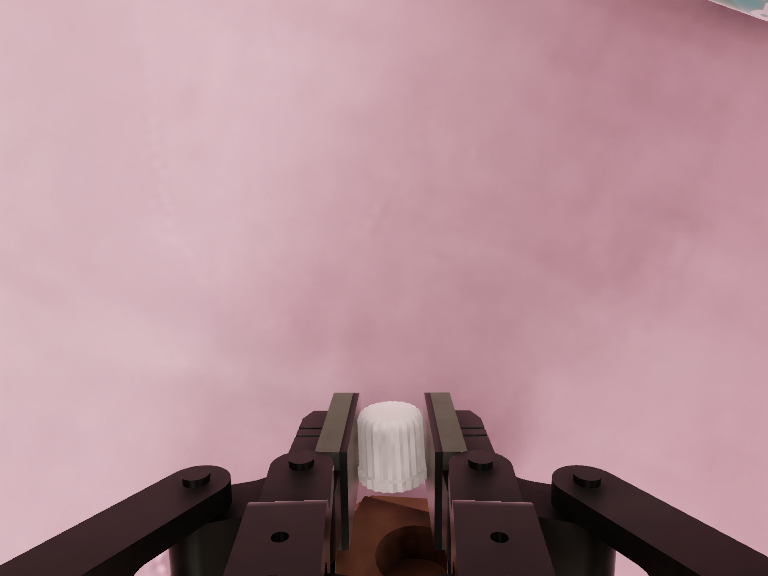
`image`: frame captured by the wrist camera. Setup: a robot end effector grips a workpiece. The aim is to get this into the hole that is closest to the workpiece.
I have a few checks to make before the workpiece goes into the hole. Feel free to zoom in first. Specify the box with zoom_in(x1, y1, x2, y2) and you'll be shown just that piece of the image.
zoom_in(250, 316, 510, 576)
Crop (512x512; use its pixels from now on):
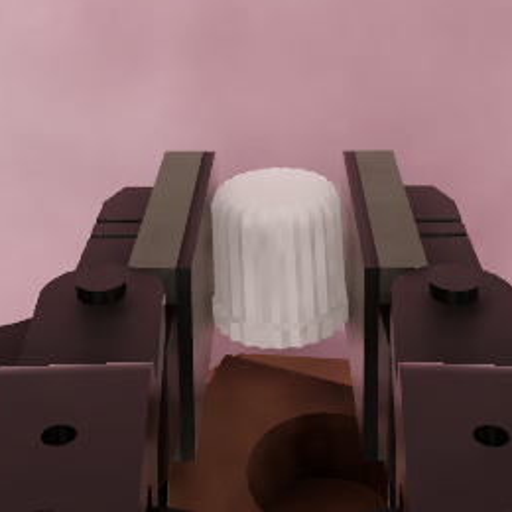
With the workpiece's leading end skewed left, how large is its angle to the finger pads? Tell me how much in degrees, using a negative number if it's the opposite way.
-2
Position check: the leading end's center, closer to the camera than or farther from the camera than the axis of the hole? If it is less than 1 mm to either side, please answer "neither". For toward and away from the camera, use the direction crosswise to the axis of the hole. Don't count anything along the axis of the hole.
Farther
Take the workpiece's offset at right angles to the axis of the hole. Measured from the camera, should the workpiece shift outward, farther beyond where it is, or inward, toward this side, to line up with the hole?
Inward
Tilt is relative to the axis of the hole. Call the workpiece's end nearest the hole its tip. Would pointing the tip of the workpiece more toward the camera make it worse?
Yes
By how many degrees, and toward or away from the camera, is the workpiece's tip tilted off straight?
10 degrees, toward the camera.
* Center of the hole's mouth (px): (325, 470)
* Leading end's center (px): (281, 313)
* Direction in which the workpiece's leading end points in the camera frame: [0.05, 0.98, 0.18]
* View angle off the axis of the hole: 45°
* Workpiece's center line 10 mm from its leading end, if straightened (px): (278, 246)
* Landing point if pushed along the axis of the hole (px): (283, 370)
